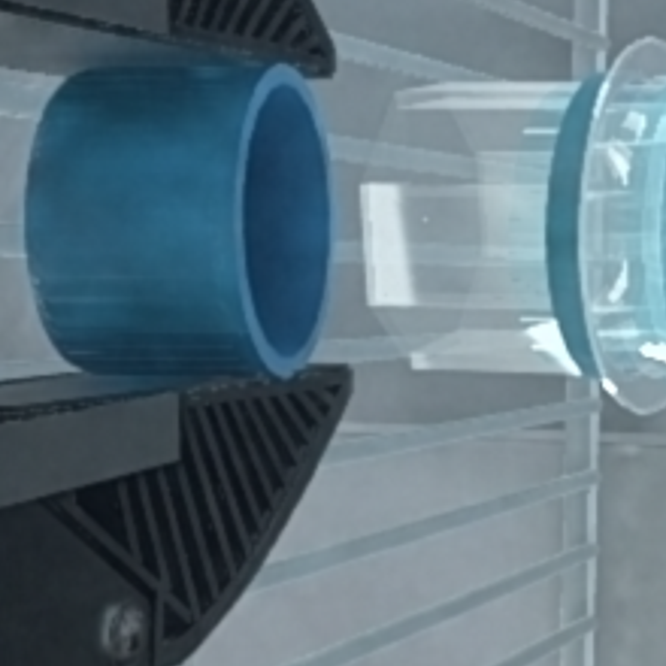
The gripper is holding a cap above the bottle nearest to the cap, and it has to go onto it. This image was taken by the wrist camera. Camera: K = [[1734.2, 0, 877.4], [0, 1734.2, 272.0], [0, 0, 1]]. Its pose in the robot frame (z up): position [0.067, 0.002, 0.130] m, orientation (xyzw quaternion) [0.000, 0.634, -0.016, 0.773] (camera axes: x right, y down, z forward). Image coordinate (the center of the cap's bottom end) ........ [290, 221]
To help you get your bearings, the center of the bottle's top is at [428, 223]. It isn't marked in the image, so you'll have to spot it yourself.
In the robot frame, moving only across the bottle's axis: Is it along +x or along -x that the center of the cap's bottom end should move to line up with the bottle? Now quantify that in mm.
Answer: 16 mm -x
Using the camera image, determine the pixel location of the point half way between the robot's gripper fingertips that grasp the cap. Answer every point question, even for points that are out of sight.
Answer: [229, 222]
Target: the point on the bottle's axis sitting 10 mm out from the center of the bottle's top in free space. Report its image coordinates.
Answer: [325, 221]
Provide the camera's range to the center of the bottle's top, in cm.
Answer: 16.0 cm
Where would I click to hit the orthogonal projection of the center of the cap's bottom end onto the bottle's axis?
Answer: [198, 219]
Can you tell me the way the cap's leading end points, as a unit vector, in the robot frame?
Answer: [0.22, -0.03, -0.97]
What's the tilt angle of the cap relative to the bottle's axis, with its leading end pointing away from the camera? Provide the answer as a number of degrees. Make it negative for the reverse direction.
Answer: 13
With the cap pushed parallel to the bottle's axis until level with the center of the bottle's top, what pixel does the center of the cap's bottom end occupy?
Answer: [502, 224]
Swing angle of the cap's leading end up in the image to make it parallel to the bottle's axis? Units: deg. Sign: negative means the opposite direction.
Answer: -1
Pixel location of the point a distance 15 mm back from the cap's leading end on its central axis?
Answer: [140, 222]
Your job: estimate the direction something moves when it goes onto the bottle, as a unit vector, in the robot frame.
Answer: [0.00, 0.00, -1.00]
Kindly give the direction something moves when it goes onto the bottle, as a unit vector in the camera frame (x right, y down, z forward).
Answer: [0.98, 0.02, -0.20]
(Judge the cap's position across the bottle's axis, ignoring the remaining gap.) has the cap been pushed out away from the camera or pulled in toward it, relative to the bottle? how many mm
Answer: pushed out away from the camera, 16 mm
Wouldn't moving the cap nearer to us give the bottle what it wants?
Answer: Yes
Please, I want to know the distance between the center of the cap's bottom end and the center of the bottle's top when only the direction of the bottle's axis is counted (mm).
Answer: 23
